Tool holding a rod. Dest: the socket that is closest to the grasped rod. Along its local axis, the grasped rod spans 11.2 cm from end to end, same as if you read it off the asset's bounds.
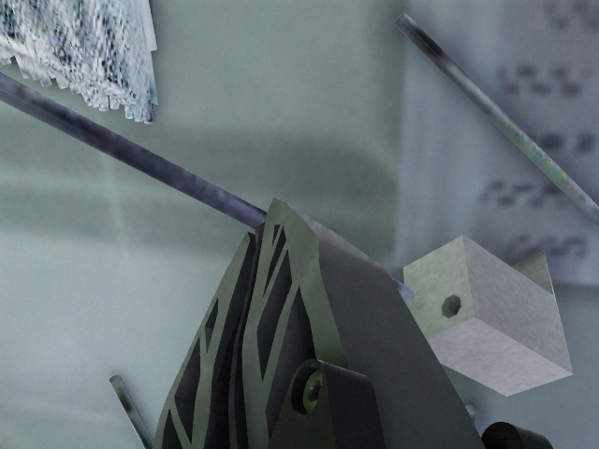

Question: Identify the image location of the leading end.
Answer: [407, 296]

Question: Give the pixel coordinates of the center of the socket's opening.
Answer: [451, 306]

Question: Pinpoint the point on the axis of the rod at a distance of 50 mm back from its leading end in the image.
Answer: [239, 209]

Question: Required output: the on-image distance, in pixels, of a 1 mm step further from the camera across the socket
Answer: 2.8

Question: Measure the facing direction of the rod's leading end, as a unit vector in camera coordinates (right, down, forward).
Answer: [0.80, 0.42, 0.43]

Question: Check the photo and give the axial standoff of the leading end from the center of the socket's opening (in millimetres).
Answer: 13 mm

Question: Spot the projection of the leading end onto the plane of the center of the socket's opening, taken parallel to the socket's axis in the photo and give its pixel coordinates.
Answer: [440, 314]

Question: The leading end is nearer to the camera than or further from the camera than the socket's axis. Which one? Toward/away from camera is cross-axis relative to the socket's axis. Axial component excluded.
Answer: Further

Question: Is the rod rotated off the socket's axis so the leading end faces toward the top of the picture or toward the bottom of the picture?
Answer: Up

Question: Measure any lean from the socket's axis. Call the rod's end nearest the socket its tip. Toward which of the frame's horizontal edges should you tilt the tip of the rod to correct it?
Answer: Toward the bottom edge

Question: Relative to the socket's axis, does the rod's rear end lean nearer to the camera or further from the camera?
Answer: Further

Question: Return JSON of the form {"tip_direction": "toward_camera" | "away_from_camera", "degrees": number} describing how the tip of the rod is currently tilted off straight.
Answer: {"tip_direction": "toward_camera", "degrees": 3}
